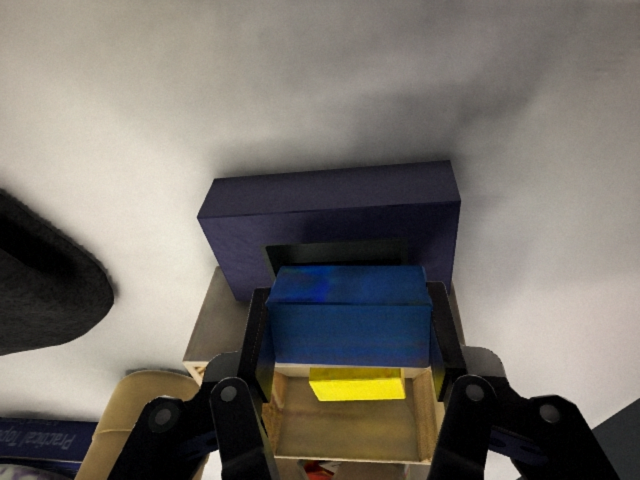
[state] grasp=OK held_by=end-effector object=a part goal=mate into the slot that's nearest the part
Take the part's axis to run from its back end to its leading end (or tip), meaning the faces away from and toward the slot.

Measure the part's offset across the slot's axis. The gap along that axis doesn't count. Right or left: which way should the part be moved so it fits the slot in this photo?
left
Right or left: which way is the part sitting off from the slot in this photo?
right
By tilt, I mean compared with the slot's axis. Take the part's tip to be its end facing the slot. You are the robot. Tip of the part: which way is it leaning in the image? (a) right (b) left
a
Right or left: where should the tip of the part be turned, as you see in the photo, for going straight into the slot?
left
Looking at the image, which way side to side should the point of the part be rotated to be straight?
Left
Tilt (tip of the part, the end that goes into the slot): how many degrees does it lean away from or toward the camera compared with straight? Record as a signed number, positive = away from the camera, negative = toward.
18°
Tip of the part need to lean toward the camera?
Yes
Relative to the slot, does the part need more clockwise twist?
No.
